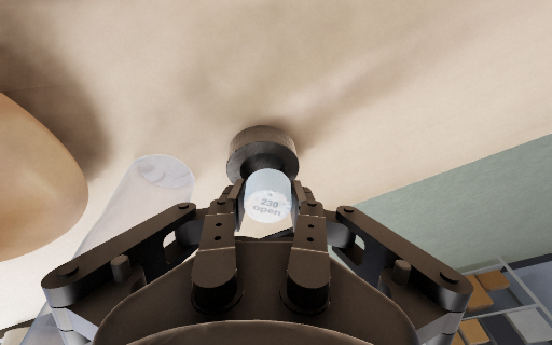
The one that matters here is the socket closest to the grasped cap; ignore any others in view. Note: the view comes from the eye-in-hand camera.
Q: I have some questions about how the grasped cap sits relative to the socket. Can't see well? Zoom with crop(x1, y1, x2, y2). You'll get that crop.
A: crop(210, 120, 320, 230)
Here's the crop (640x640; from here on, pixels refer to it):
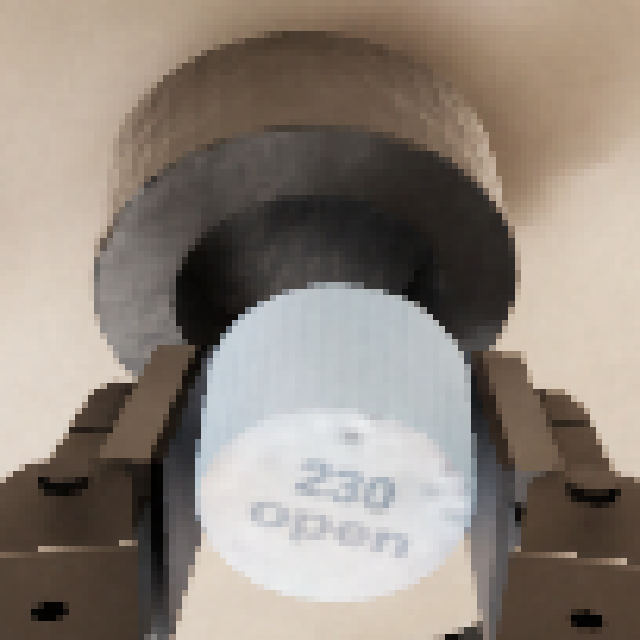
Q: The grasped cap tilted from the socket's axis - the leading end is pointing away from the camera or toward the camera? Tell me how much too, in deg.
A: away, 8°
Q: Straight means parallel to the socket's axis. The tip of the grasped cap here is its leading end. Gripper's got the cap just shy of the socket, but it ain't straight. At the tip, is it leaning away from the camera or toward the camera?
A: Away
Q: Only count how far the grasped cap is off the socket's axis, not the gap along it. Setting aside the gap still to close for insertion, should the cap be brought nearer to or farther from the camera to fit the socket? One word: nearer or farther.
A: nearer
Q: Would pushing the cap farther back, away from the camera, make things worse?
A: Yes
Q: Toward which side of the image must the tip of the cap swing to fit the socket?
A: Left
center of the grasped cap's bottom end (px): [339, 387]
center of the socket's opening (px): [309, 301]
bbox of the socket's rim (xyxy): [172, 195, 443, 393]
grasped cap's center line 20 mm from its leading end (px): [334, 497]
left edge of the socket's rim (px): [173, 313]
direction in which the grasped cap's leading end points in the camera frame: [0.00, -0.59, 0.81]
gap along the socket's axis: 11.9 mm
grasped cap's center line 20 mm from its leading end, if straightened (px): [350, 511]
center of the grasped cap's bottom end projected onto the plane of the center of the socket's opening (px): [333, 324]
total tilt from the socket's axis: 9°
